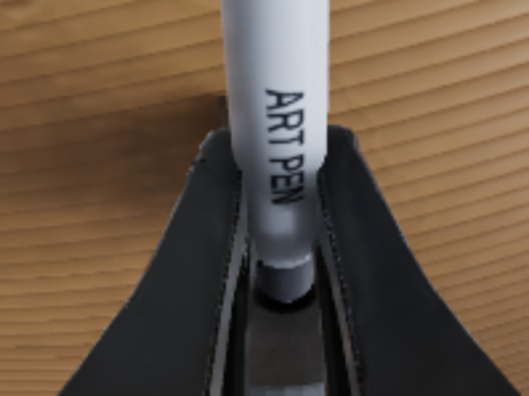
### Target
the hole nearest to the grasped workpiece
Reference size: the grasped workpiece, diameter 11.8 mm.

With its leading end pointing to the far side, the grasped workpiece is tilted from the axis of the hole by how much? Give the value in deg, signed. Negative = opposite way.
+15
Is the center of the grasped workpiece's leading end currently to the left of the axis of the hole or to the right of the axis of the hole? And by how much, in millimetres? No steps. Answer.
Right, 0.2 mm
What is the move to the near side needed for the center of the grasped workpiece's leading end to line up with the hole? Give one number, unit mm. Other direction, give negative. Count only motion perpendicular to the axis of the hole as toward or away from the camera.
-3.5
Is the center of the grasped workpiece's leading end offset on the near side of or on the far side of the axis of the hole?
Near side
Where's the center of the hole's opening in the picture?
x=284, y=286
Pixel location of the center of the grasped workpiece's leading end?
x=285, y=298
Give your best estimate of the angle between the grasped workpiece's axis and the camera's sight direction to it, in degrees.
24°
